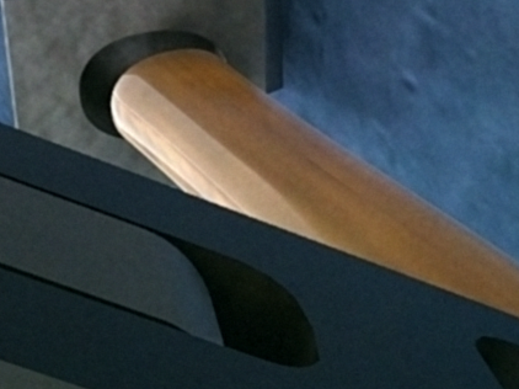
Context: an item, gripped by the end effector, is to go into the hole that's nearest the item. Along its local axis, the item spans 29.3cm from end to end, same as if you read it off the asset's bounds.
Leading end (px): (170, 95)
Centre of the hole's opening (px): (154, 85)
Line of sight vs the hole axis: 28.0°
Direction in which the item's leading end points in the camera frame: [-0.34, -0.22, 0.91]
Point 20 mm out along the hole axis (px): (168, 131)
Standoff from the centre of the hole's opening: 5.3 mm
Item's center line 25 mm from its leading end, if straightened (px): (190, 155)
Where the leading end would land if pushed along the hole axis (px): (166, 84)
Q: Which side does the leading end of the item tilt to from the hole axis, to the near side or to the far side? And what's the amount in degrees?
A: 7.2° to the far side
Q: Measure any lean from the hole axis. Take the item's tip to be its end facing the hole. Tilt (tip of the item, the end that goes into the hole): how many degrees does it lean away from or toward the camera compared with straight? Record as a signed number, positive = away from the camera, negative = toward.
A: 7.2°
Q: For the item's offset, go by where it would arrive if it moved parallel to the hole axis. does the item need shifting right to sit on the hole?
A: no
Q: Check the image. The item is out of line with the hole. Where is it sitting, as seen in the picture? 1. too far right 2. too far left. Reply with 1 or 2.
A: 1
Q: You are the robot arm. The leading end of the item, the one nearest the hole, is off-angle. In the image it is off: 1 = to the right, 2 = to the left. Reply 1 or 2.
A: 2
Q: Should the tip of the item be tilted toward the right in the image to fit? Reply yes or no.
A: yes
